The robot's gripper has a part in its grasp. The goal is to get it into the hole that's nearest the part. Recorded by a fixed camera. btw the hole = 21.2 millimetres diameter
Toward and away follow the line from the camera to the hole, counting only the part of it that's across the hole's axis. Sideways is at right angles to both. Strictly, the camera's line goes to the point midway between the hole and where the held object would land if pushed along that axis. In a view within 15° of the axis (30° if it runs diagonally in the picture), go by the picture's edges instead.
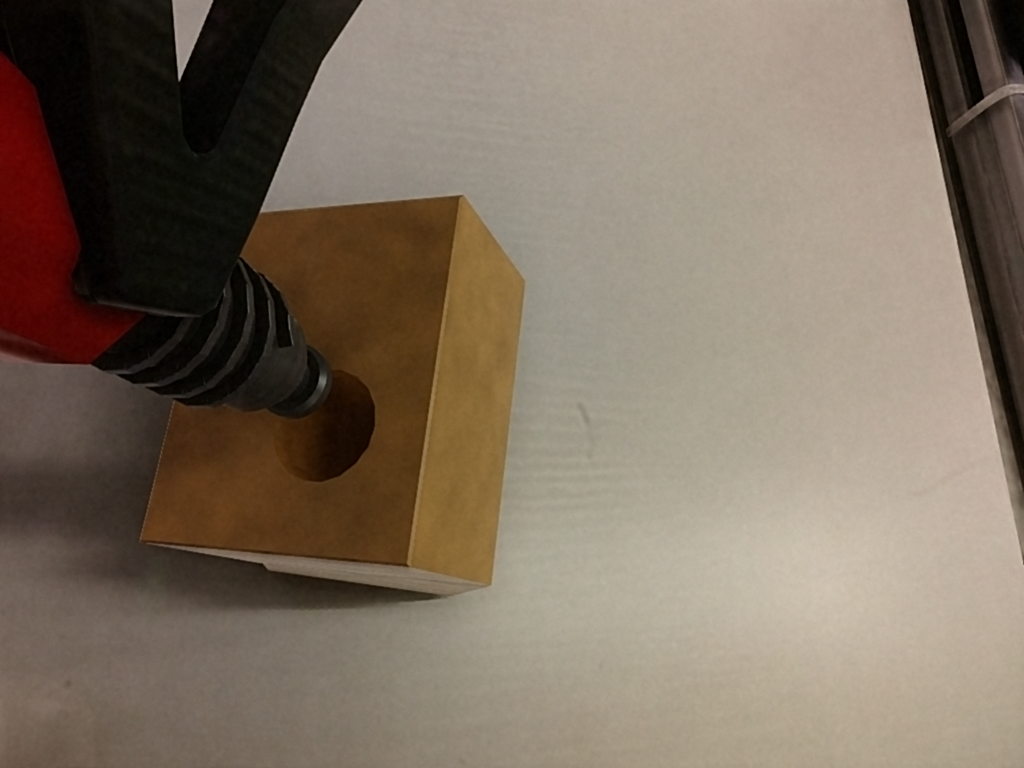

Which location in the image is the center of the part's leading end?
(300, 384)
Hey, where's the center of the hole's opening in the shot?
(323, 424)
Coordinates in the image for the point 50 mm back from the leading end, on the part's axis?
(57, 242)
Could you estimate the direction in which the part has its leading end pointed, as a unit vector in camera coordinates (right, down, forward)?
[0.24, 0.29, 0.93]
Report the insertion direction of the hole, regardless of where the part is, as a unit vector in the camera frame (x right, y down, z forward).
[0.32, 0.31, 0.89]
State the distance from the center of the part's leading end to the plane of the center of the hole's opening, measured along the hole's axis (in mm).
17.0 mm
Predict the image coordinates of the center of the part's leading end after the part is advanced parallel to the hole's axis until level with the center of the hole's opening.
(353, 413)
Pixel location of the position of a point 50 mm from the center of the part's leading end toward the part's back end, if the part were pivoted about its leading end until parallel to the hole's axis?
(25, 233)
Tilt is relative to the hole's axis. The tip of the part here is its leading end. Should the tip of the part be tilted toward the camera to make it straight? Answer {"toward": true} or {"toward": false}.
{"toward": true}
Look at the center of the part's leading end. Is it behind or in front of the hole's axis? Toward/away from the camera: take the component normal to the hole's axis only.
In front
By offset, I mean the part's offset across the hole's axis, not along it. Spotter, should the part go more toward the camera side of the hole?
No
